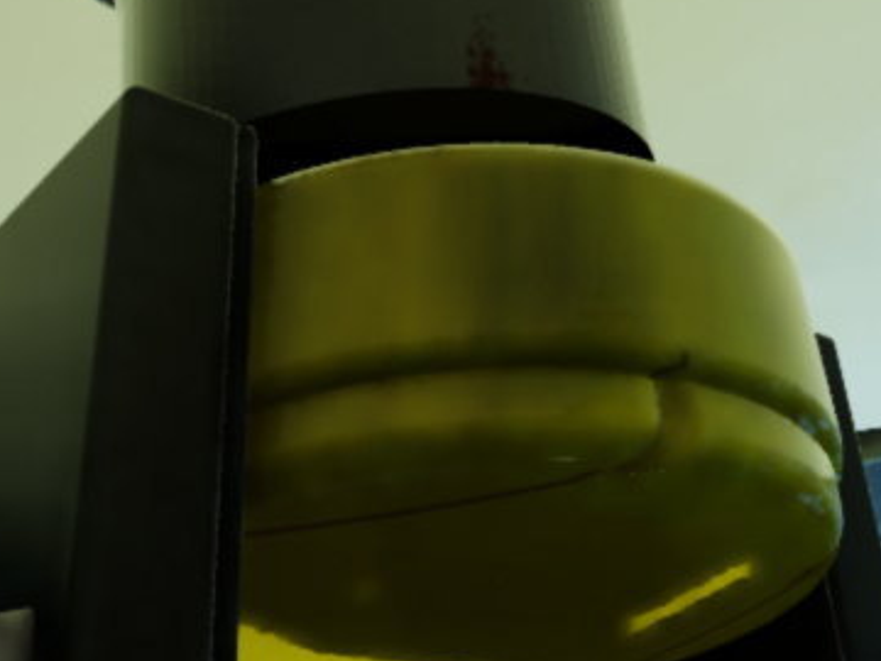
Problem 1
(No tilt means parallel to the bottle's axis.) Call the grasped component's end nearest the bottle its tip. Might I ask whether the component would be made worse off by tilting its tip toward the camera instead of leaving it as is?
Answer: No

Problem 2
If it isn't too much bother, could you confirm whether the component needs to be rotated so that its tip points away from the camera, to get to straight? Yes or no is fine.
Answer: No

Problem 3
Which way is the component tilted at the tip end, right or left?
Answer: Right

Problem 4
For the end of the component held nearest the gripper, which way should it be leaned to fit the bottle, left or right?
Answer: right

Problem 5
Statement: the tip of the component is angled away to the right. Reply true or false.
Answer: true

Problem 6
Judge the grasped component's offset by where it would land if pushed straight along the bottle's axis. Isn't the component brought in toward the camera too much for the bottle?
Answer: Yes

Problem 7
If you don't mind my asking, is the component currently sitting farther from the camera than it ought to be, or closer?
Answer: closer

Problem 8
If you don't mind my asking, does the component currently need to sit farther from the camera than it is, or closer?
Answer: farther

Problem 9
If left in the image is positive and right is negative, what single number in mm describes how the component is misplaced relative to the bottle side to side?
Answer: -3.5 mm

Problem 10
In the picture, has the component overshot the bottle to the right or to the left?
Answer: It has overshot to the right.
